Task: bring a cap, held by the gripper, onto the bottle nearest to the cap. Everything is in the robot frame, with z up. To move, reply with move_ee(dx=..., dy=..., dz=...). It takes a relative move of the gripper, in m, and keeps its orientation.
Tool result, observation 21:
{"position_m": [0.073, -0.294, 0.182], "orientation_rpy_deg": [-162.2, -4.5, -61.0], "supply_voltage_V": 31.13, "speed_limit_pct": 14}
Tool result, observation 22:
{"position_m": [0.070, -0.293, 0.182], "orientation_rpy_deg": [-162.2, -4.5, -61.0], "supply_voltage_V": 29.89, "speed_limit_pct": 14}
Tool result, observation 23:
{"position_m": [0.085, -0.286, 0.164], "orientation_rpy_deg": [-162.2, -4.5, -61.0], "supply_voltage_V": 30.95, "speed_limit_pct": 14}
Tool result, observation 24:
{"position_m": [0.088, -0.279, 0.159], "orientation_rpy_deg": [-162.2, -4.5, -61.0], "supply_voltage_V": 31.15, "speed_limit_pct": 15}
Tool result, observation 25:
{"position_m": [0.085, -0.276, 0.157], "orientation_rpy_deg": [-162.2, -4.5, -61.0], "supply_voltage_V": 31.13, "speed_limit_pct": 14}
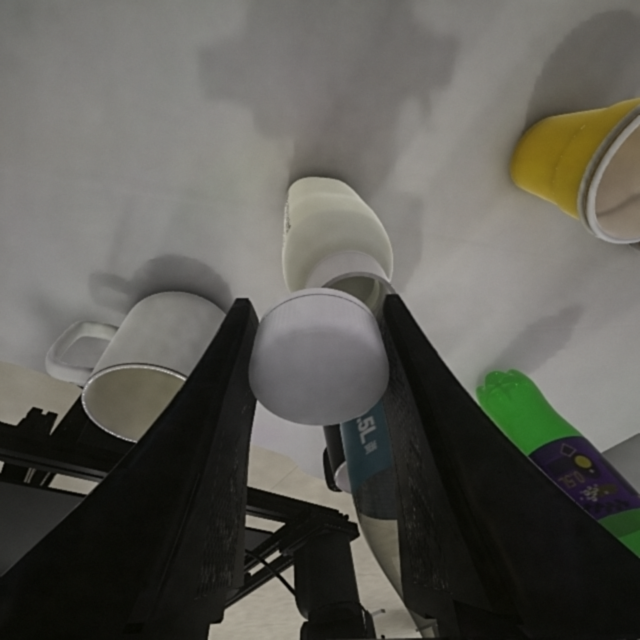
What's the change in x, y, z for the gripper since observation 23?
[0.000, 0.010, -0.007]
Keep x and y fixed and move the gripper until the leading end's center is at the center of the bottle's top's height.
move_ee(dx=0.000, dy=0.000, dz=-0.017)
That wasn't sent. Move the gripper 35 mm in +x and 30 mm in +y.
move_ee(dx=0.035, dy=0.030, dz=0.000)
